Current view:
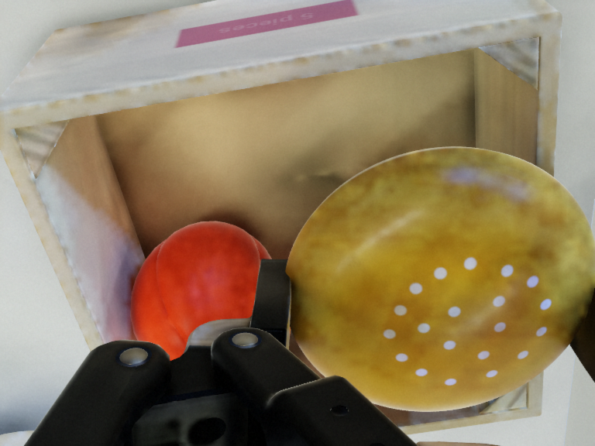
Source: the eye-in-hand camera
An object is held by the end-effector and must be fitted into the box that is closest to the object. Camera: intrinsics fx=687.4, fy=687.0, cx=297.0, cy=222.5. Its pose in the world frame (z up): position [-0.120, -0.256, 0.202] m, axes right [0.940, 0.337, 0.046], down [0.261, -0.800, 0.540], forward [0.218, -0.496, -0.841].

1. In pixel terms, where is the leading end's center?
(434, 278)
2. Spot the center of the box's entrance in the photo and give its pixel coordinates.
(310, 290)
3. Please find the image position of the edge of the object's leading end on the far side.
(450, 383)
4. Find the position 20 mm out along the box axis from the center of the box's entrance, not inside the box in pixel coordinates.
(315, 339)
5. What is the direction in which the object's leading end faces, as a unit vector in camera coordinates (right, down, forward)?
[-0.02, -0.52, 0.85]
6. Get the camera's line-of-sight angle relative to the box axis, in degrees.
38
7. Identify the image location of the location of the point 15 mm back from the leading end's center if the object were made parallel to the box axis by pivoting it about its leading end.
(449, 320)
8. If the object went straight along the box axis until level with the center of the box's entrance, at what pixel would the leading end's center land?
(418, 232)
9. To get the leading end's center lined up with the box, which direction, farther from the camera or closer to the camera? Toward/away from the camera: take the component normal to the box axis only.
farther
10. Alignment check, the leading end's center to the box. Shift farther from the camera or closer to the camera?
farther
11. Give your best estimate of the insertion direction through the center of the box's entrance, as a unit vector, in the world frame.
[0.00, 0.00, -1.00]
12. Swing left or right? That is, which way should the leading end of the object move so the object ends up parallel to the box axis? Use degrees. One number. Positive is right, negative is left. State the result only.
-1
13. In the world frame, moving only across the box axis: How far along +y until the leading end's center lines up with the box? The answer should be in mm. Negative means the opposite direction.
-26.6
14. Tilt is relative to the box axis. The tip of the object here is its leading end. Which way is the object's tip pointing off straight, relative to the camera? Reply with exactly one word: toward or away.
away
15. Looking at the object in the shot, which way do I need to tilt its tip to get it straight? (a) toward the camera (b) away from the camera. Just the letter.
a
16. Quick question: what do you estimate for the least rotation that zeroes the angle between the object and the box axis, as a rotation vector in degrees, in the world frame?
[1, 2, 0]
